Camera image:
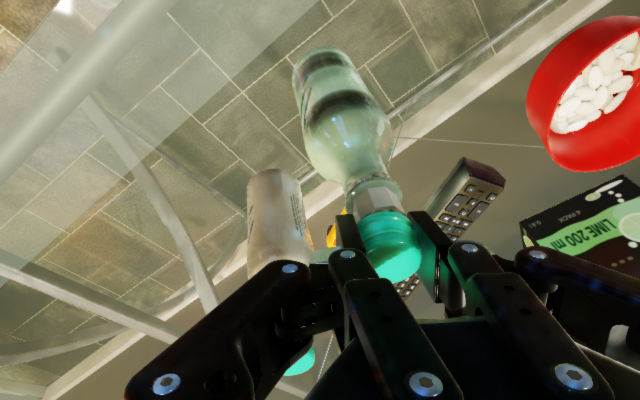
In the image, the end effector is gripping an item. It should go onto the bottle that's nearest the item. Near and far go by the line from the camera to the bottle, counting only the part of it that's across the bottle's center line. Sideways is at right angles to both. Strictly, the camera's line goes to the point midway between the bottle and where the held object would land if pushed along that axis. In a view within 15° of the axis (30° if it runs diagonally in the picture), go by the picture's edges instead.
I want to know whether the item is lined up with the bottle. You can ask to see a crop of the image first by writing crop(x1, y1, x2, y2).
crop(330, 180, 430, 280)
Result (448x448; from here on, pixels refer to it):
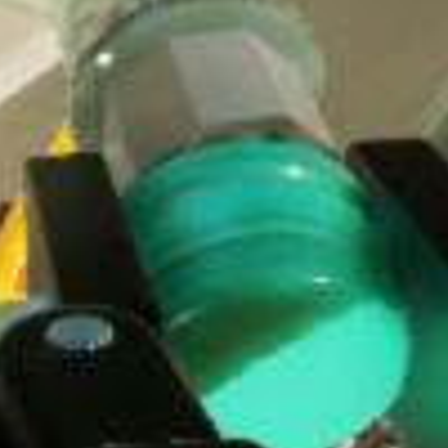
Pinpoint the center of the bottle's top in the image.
(235, 197)
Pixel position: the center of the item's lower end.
(232, 241)
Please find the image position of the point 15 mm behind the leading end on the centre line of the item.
(263, 367)
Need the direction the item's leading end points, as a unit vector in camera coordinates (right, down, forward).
[-0.06, -0.65, 0.76]
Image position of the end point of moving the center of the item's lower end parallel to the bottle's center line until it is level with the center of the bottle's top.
(218, 204)
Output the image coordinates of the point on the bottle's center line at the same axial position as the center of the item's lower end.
(251, 235)
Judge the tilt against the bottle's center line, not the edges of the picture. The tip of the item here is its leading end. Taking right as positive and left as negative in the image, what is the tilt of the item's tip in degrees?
5.6°
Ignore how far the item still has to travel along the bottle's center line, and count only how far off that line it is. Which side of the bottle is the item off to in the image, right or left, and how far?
Left, 1.8 mm
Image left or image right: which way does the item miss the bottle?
Image left
